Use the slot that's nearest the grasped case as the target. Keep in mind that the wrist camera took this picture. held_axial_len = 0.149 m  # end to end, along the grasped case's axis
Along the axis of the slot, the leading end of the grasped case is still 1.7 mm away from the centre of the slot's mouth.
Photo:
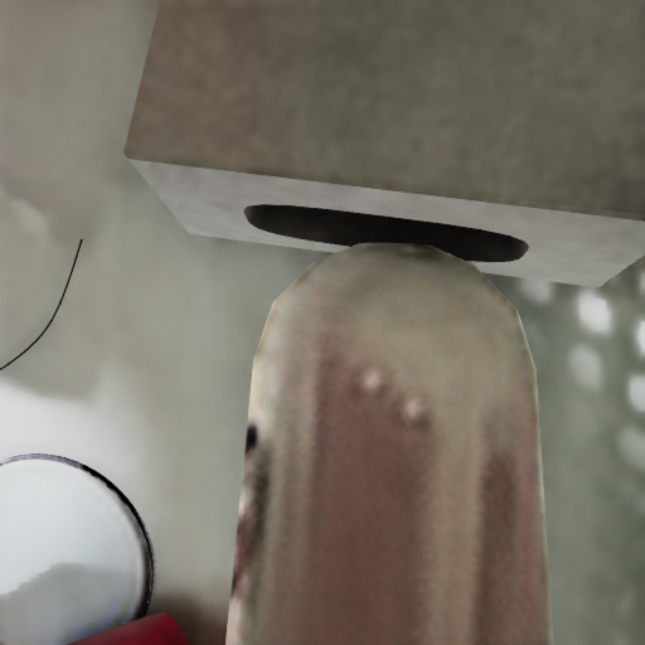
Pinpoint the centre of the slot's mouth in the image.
(382, 234)
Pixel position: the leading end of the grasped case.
(394, 248)
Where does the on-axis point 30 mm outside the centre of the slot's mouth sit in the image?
(347, 465)
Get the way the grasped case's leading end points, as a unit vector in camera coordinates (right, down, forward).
[0.06, -0.94, 0.34]
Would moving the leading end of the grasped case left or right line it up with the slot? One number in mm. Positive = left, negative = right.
+1.8
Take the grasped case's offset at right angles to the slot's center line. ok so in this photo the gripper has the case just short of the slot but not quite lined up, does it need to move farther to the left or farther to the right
farther to the left
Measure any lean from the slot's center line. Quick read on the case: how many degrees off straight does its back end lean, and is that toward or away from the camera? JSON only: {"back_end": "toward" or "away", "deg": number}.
{"back_end": "toward", "deg": 9}
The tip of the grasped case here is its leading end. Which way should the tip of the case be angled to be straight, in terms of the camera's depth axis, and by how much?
Toward the camera, 9°
